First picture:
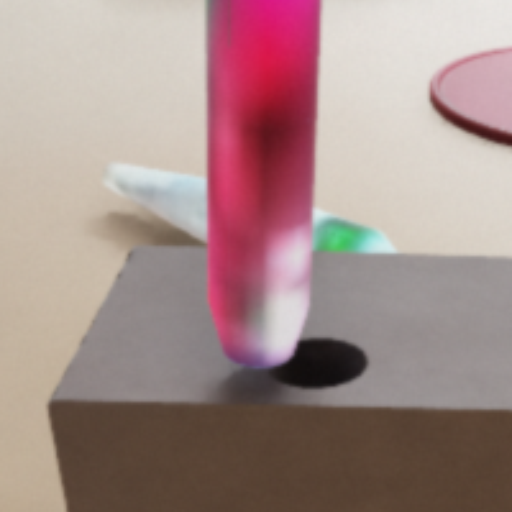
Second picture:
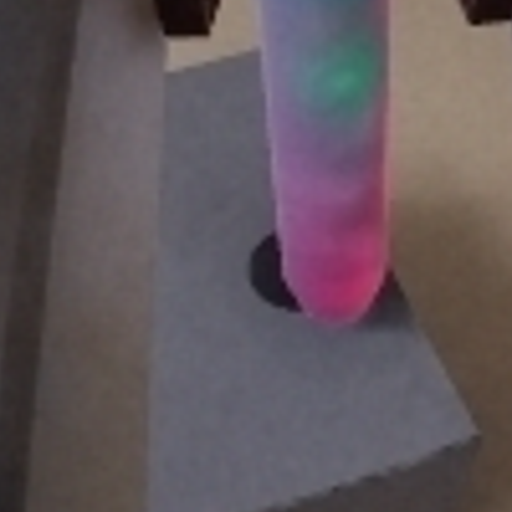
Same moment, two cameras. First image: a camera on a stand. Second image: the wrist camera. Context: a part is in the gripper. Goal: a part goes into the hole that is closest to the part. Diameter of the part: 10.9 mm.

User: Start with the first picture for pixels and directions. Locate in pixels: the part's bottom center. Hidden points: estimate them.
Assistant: x=258, y=349

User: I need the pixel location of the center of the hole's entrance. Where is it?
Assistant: x=317, y=362

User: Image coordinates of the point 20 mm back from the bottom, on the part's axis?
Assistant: x=261, y=187

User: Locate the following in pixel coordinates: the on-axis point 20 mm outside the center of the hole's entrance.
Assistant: x=308, y=202

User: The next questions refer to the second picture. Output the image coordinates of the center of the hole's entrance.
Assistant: x=299, y=268

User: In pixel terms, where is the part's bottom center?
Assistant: x=335, y=295

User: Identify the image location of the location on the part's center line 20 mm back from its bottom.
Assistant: x=331, y=194

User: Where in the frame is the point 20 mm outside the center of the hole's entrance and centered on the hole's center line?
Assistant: x=294, y=180

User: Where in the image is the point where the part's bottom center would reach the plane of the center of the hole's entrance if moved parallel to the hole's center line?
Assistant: x=335, y=305

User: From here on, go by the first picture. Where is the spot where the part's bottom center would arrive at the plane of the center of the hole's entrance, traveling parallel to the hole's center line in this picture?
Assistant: x=260, y=369

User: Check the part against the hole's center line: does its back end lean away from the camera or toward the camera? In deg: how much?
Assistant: 2° toward

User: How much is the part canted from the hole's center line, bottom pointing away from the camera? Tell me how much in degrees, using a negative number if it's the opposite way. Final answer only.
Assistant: 2

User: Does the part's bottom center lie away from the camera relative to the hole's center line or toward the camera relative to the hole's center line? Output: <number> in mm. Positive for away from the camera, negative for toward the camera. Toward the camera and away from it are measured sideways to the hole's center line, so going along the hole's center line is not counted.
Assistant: -0.9

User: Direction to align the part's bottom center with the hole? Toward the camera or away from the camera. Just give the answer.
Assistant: Away

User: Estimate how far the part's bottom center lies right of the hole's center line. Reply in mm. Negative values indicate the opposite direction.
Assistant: -6.5

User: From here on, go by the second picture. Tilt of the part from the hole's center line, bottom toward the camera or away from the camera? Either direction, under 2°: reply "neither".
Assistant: Toward

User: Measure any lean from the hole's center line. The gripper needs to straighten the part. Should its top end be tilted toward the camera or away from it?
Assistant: toward
